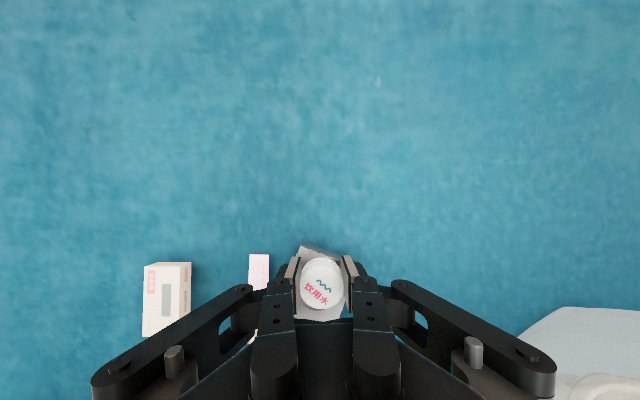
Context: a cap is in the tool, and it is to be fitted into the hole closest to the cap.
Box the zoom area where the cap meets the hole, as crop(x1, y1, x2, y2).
crop(260, 210, 380, 330)
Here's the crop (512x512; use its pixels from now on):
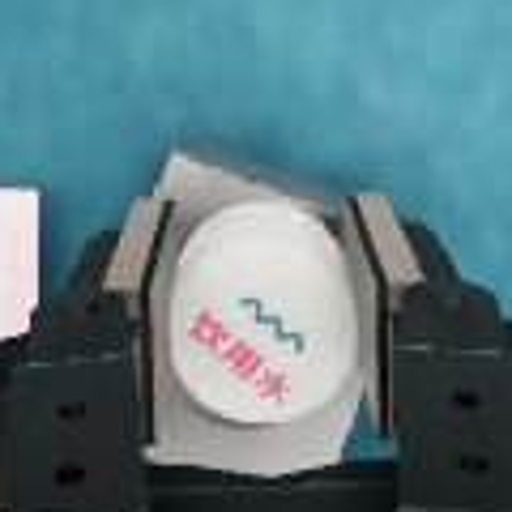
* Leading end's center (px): (261, 287)
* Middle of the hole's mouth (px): (241, 337)
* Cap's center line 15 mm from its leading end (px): (262, 330)
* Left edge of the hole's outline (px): (151, 329)
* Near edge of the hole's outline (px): (248, 246)
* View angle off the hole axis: 20.4°
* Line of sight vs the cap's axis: 25.0°
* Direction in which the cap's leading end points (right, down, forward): [-0.01, -0.08, 1.00]
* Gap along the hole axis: 4.3 mm
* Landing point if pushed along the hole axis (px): (262, 280)
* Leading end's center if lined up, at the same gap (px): (240, 347)

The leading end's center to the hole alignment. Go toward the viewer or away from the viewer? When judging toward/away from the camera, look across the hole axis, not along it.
Away

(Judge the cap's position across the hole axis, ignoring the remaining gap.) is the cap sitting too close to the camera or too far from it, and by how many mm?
too close to the camera, 10.5 mm

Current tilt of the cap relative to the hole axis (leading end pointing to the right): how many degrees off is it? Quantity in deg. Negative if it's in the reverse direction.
-2.2
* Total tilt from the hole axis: 7.7°
